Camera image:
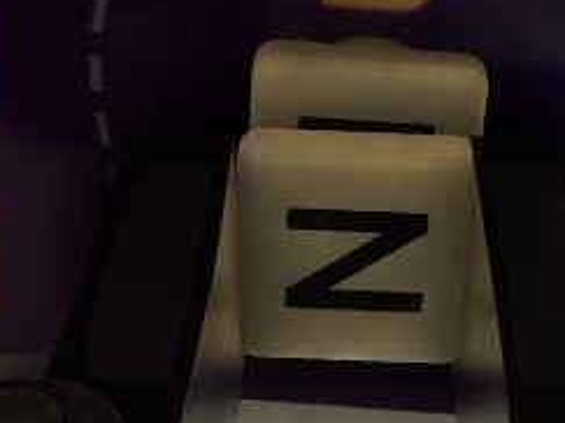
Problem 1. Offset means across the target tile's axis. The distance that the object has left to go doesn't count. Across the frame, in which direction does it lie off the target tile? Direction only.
left
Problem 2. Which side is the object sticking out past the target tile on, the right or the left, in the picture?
left
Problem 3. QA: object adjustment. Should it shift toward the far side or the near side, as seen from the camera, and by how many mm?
Near side, 4.7 mm
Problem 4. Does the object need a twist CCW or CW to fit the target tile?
It needs a 2° twist CW.
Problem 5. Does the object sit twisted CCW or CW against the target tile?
It sits twisted 2° CCW.
